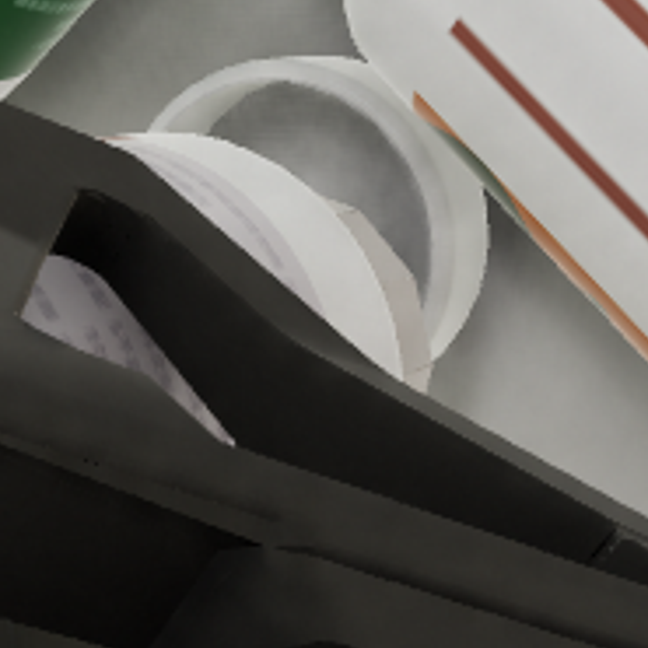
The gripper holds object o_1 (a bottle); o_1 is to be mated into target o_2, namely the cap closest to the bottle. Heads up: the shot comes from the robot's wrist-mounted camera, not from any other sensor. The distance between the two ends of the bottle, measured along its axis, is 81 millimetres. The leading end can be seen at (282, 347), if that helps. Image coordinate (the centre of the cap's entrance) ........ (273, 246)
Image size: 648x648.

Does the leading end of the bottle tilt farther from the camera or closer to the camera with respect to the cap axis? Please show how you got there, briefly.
Leading end at (282, 347)
20 mm back along its center line: (179, 378)
If it were straight, that would be at (196, 386)
The difference has a component of 14.1 px farther from the camera
At about 9.12 px/mm, that's 14.1 / 9.12 = 1.5 mm
Its rear end leans asin(1.5 / 20) = 4° that way, so its leading end points closer to the camera
So: Closer
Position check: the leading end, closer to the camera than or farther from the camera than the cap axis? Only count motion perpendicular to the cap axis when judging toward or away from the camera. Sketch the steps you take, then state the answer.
Leading end at (282, 347), cap at (273, 246)
Gap along the axis ≈ 9.3 mm
Pushed straight in, it lands at (317, 331)
Its miss has a component of 10.3 px closer to the camera
Scale that way ≈ 8.35 px/mm
Offset = 10.3 / 8.35 = 1.2 mm
So: Closer
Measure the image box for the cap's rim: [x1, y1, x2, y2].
[129, 80, 428, 405]
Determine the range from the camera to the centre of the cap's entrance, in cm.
20.9 cm
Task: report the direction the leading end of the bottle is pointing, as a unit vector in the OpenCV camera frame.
[0.55, -0.16, 0.82]
